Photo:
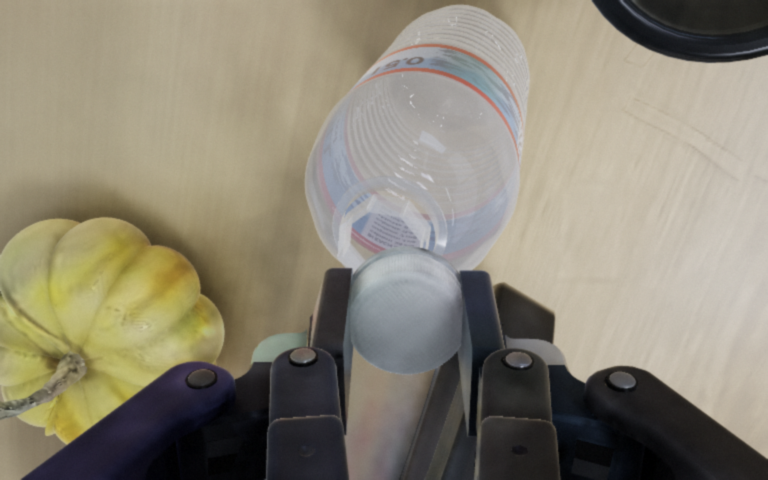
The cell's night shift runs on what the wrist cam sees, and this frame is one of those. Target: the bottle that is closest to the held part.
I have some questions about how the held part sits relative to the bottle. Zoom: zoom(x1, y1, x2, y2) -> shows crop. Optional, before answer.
zoom(320, 210, 550, 440)
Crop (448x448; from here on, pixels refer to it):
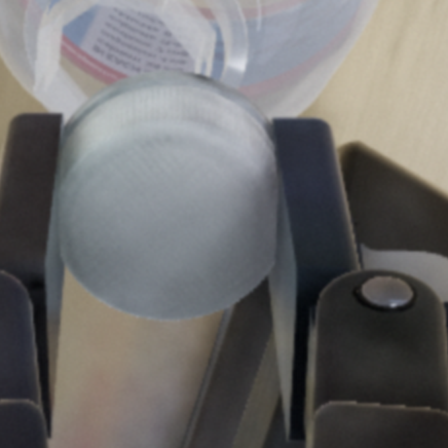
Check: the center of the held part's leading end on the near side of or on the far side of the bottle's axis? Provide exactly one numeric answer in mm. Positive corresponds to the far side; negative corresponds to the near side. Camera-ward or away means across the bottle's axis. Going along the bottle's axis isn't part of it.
4.8
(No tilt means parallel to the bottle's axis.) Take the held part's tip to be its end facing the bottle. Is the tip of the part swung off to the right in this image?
No.
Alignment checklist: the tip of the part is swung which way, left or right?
left
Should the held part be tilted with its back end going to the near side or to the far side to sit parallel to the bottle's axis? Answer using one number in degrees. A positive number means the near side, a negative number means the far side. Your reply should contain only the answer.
-4
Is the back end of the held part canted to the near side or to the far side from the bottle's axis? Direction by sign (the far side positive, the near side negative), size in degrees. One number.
-4
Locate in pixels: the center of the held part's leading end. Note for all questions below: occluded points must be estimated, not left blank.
[168, 174]
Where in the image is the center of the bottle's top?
[118, 77]
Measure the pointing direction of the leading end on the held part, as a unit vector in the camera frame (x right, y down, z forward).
[0.01, -0.42, 0.91]
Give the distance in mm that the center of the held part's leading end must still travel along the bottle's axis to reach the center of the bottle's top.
10.2 mm
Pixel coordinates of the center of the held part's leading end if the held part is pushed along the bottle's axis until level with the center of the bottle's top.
[180, 136]
